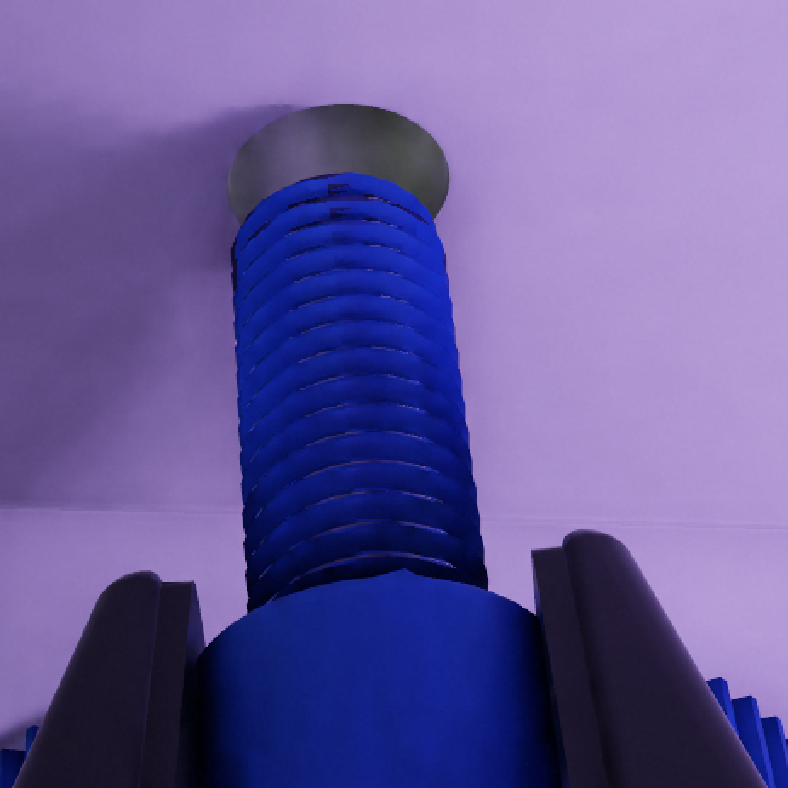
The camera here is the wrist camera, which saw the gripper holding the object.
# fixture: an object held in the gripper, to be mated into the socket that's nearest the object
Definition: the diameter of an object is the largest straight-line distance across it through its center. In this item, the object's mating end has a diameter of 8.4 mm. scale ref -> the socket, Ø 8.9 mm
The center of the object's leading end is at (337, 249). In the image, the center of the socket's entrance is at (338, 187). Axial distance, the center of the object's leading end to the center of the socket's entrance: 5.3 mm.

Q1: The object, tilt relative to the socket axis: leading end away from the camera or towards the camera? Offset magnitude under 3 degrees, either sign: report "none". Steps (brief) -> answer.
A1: Leading end at (337, 249)
20 mm back along its center line: (377, 682)
If it were straight, that would be at (373, 685)
The difference has a component of 3.6 px towards the camera
At about 16.83 px/mm, that's 3.6 / 16.83 = 0.2 mm
Its rear end leans asin(0.2 / 20) = 1° that way, so its leading end points away from the camera
Answer: none
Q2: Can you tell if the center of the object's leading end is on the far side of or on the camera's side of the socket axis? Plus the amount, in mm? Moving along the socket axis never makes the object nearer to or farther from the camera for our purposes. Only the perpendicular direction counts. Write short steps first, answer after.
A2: Leading end at (337, 249), socket at (338, 187)
Gap along the axis ≈ 5.3 mm
Pushed straight in, it lands at (330, 155)
Its miss has a component of 32.9 px towards the camera
Scale that way ≈ 17.33 px/mm
Offset = 32.9 / 17.33 = 1.9 mm
Answer: 1.9 mm to the camera's side
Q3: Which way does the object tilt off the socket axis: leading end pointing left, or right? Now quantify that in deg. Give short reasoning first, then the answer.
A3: Leading end at (337, 249)
20 mm back along its center line: (377, 682)
If it were straight, that would be at (373, 685)
The difference has a component of 4.2 px right
At about 30.18 px/mm, that's 4.2 / 30.18 = 0.1 mm
Its rear end leans asin(0.1 / 20) = 0° that way
Answer: 0 degrees
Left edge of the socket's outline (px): (229, 196)
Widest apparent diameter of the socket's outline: 219 px
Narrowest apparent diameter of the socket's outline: 153 px
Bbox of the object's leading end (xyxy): [230, 172, 443, 322]
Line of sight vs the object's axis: 46 degrees
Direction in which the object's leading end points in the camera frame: [-0.08, -0.69, 0.72]
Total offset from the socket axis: 1.9 mm
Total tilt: 1 degree
